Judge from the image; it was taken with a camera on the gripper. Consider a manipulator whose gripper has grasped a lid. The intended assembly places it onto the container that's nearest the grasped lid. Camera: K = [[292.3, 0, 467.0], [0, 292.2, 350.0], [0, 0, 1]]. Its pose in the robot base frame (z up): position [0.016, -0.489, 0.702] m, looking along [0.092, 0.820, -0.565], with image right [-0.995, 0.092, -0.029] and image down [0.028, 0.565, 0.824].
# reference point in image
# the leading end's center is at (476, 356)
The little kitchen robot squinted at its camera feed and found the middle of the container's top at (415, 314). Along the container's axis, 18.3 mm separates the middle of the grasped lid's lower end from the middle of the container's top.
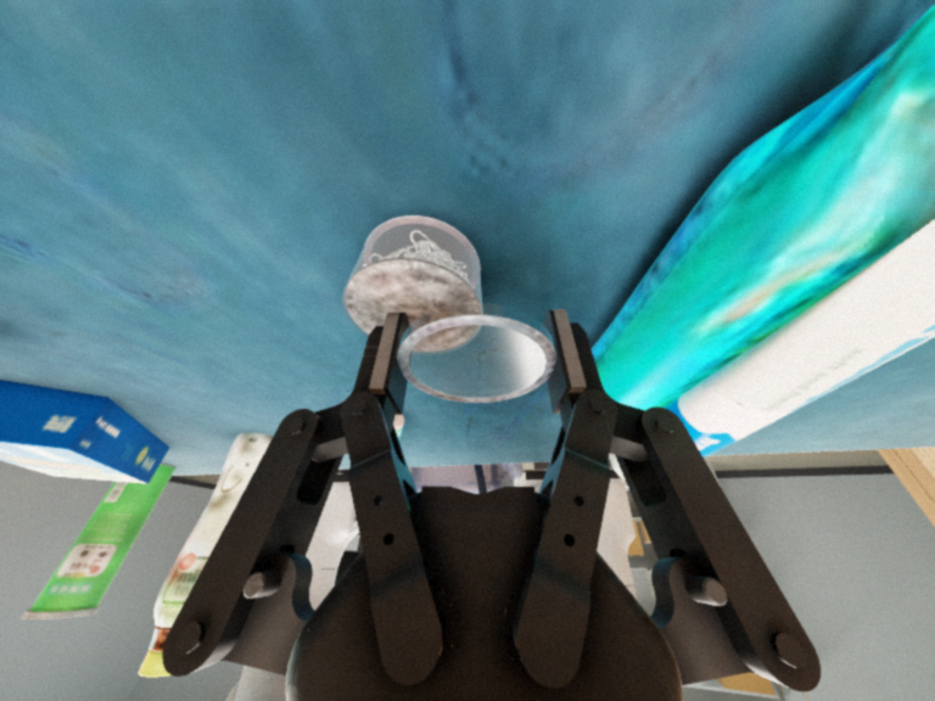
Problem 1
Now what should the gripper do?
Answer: Move the lid 26.7 mm left. Then slide it straight on.
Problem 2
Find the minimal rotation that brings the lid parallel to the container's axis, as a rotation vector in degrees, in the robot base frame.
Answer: [-1, 1, 0]
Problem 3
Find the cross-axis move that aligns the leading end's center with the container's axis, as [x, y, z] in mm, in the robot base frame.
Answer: [26.0, -6.1, 0.0]
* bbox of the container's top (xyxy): [343, 257, 483, 352]
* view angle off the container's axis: 50 deg
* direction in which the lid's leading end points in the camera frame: [0.02, -0.82, 0.58]
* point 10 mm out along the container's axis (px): (411, 332)
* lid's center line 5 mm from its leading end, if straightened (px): (476, 367)
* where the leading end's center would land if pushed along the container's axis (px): (476, 321)
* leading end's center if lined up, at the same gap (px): (409, 349)
